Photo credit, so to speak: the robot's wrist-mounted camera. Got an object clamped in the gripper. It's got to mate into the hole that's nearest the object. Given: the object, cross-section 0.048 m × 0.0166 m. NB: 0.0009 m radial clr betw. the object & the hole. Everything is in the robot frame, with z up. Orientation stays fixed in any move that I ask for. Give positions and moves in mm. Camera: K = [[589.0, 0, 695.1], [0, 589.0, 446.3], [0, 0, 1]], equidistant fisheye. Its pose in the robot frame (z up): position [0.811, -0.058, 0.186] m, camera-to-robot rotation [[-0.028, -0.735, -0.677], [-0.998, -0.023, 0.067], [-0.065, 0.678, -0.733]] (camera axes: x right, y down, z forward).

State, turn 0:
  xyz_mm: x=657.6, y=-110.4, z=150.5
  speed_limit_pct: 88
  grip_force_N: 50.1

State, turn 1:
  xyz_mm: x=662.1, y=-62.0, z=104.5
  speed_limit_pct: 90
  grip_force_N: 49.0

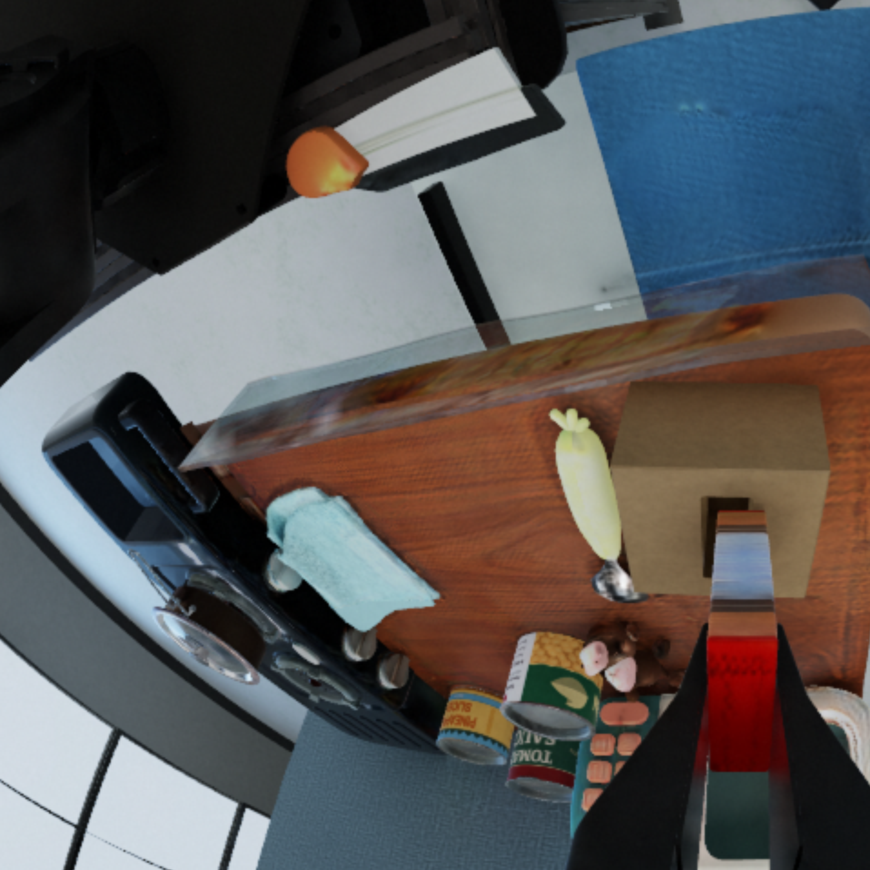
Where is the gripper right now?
x=662.1, y=-62.0, z=104.5
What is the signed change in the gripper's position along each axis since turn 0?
x=4.5, y=48.4, z=-46.0
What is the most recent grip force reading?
49.0 N
